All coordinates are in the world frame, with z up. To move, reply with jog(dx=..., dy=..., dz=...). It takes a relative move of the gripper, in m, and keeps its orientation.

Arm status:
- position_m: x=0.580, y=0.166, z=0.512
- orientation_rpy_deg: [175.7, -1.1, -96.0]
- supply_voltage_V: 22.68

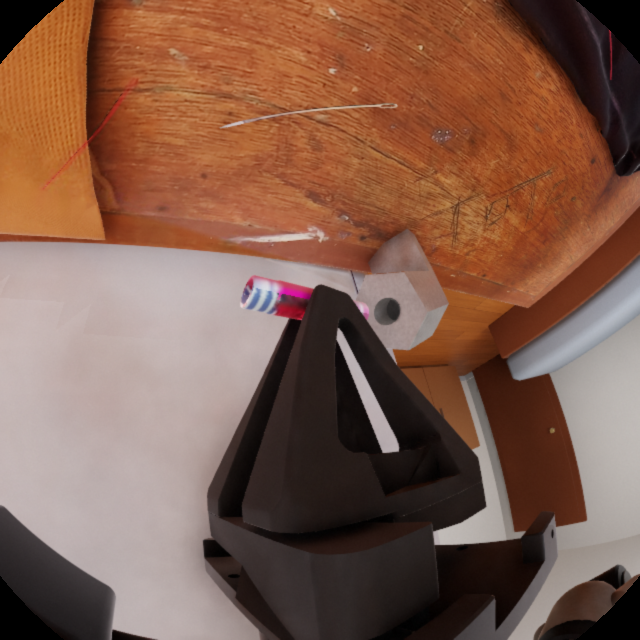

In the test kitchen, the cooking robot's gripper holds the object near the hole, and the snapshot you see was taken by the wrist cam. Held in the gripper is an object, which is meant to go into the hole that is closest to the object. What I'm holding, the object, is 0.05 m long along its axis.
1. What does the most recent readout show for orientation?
[175.7, -1.1, -96.0]
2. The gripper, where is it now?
x=0.580, y=0.166, z=0.512
